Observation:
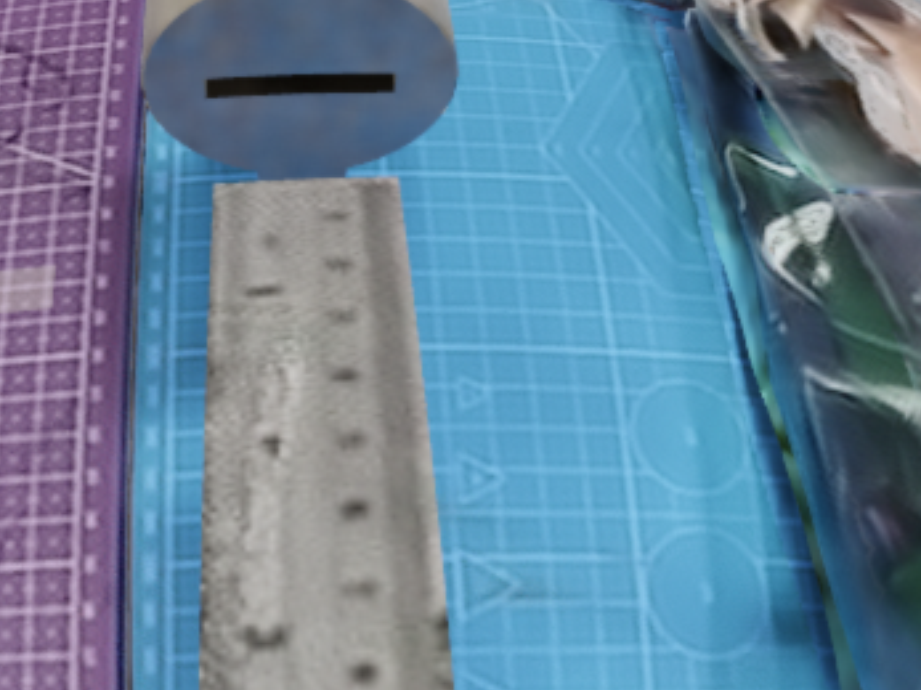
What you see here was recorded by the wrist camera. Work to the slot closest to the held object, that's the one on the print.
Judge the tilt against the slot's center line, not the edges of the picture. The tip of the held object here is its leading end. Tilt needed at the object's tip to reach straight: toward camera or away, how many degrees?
Toward, 13°
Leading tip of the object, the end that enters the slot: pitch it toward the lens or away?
Toward the lens
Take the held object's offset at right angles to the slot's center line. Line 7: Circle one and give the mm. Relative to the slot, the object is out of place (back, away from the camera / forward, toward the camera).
Forward, toward the camera, 4.1 mm
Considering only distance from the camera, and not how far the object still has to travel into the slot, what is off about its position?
It is too close to the camera
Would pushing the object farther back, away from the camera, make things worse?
No
